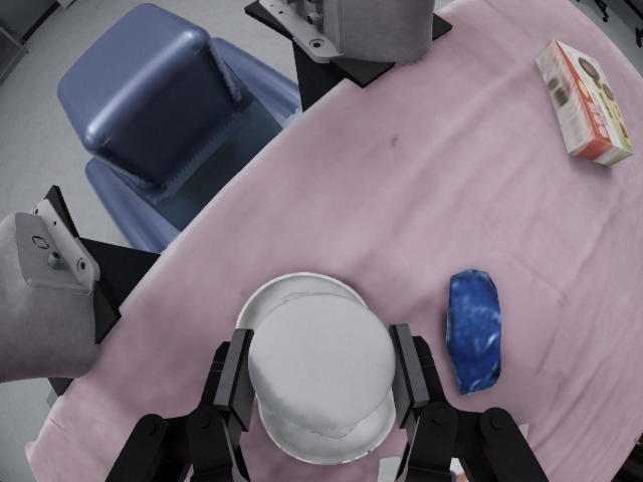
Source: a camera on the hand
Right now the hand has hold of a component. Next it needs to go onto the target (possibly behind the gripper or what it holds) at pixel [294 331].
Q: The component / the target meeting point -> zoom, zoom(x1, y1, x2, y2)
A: zoom(190, 230, 420, 460)
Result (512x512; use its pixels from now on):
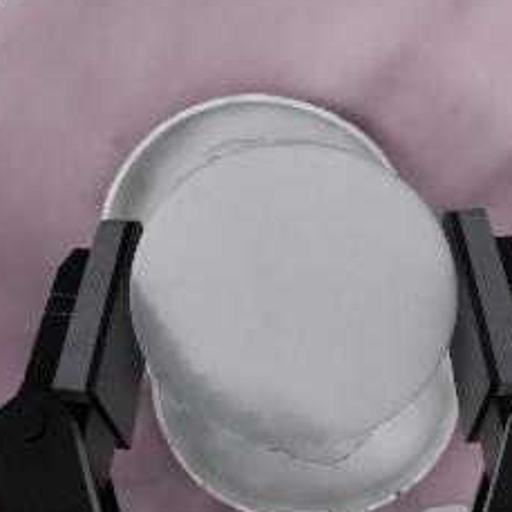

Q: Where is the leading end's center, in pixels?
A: (294, 279)

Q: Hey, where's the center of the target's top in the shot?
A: (233, 225)

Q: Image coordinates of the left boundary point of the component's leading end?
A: (152, 274)

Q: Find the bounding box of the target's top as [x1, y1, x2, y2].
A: [158, 148, 310, 299]

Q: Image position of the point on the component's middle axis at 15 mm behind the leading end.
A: (293, 301)

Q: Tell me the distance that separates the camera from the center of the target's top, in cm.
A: 19.1 cm

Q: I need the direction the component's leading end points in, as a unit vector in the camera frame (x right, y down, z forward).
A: [0.02, 0.14, 0.99]

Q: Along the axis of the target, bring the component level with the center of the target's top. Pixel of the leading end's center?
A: (299, 224)

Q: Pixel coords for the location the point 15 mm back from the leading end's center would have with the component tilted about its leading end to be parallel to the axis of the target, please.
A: (292, 300)

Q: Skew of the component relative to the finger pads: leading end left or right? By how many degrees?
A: left, 1°

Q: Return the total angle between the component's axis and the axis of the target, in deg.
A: 0°
